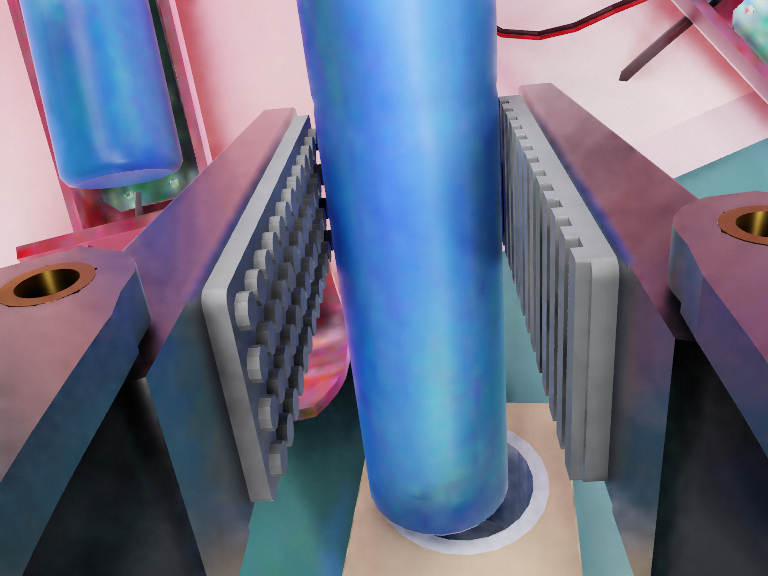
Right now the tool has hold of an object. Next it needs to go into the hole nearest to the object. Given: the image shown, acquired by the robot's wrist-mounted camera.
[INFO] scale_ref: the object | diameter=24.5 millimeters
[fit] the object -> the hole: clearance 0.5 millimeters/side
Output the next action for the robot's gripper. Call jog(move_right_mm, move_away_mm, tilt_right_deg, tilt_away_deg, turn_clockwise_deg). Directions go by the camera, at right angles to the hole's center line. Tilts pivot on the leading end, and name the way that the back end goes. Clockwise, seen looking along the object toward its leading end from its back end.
jog(4.2, 2.3, 0, -5, 0)
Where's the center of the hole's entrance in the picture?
[461, 480]
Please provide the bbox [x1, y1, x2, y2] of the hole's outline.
[391, 429, 533, 540]
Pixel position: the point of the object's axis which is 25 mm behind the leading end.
[429, 375]
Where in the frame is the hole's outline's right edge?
[532, 476]
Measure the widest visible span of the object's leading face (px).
133
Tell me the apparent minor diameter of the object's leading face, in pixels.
97
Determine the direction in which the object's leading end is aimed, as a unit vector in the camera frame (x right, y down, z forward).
[0.10, 0.87, 0.48]
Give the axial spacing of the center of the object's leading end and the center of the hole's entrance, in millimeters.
1.0
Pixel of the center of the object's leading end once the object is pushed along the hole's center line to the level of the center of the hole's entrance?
[439, 492]
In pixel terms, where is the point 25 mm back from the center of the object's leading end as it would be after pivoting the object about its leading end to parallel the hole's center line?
[429, 383]
